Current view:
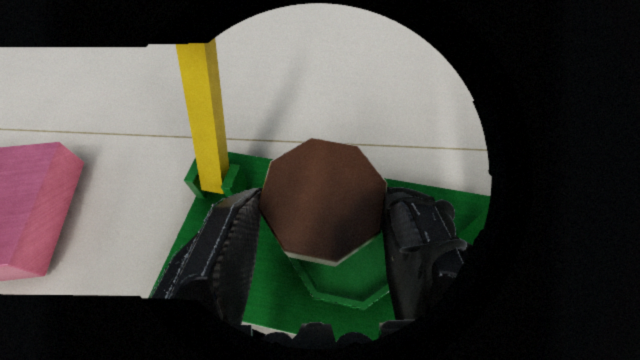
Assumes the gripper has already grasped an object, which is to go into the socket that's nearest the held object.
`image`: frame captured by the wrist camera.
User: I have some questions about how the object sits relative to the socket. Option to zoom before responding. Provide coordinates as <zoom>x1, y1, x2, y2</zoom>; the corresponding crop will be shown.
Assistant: <zoom>170, 30, 470, 330</zoom>
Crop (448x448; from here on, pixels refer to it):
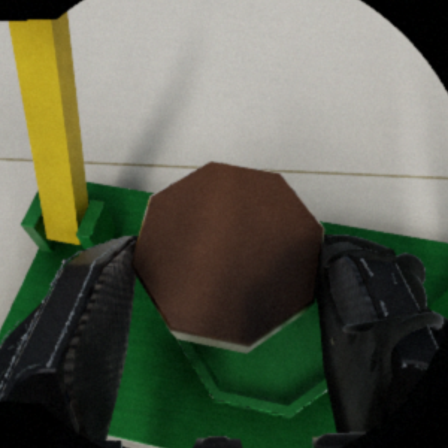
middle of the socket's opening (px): [266, 318]
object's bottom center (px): [228, 265]
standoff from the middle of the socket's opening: 25 mm
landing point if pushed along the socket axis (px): [228, 299]

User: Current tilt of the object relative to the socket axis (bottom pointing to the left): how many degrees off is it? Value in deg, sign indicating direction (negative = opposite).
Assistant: 2

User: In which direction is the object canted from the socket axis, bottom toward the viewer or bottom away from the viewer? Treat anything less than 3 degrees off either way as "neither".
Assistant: away

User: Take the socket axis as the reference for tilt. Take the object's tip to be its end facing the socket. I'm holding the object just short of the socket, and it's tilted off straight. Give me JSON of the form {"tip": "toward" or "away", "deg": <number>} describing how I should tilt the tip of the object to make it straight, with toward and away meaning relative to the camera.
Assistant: {"tip": "toward", "deg": 10}

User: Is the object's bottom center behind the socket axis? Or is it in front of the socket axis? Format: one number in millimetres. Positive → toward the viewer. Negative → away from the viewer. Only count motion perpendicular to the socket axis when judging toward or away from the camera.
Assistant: -5

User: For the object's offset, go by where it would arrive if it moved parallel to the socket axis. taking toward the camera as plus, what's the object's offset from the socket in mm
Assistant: -5 mm
